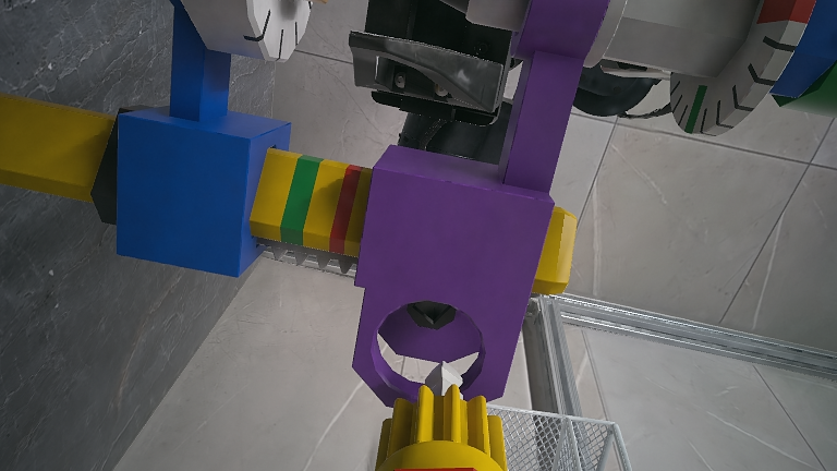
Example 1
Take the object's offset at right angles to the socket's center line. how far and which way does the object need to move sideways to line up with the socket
4 mm left
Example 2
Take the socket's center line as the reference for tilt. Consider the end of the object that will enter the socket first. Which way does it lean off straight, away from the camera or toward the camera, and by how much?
Toward the camera, 5.4°
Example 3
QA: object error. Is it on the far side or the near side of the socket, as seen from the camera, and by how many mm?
Far side, 4 mm
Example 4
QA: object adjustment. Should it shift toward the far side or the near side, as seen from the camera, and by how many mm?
Near side, 4 mm
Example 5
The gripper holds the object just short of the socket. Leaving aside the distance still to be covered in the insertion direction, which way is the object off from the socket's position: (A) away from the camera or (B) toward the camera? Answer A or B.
A
